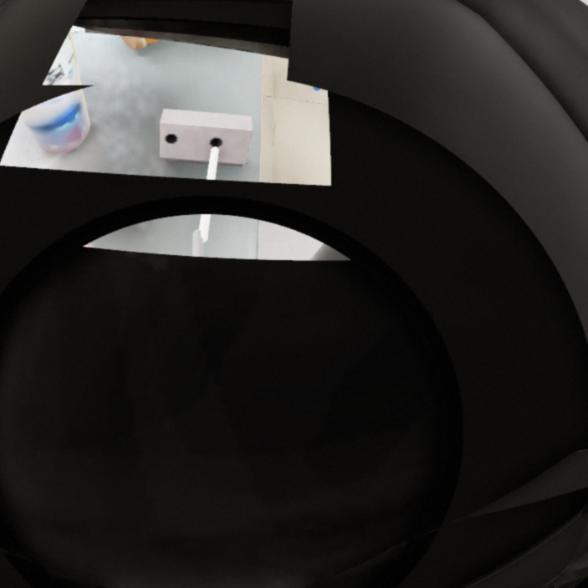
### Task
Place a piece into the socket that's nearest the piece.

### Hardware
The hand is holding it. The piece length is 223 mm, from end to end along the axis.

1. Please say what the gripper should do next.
It's lined up and straight, so slide it straight in.
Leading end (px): (215, 148)
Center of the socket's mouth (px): (216, 142)
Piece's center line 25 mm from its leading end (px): (214, 169)
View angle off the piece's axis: 37.8°
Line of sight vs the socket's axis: 36.2°
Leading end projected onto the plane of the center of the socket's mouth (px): (215, 142)
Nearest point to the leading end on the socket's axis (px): (215, 148)
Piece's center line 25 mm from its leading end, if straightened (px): (214, 169)
